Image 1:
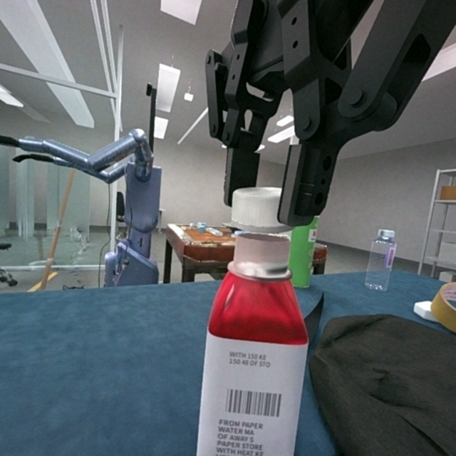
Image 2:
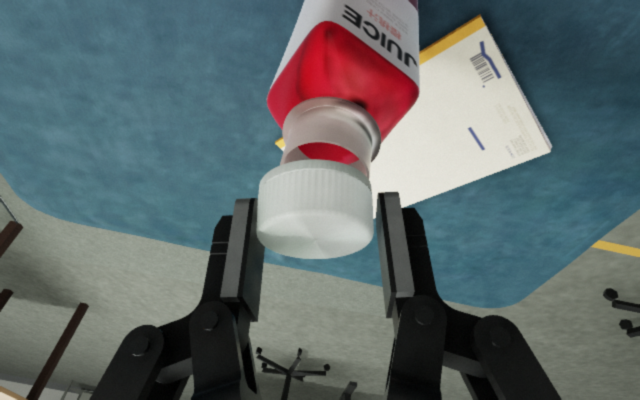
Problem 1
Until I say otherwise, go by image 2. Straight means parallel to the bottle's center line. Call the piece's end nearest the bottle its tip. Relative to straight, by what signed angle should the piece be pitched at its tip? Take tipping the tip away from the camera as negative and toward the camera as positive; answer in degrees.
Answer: -10°

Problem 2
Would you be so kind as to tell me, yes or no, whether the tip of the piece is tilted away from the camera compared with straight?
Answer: No

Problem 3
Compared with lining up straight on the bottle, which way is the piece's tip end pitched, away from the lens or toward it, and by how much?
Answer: Toward the lens, 10°

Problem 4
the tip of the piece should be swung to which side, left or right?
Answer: right

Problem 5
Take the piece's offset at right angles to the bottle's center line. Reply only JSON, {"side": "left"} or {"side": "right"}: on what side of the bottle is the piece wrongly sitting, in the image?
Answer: {"side": "left"}
